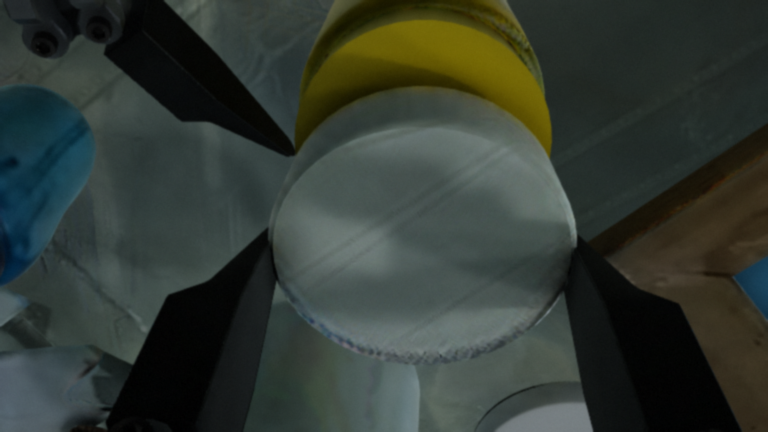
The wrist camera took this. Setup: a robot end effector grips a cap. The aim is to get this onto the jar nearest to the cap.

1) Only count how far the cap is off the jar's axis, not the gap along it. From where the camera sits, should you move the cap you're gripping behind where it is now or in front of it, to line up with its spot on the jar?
In front

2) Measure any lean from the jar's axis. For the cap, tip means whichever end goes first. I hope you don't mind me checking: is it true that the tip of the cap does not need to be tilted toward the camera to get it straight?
Yes
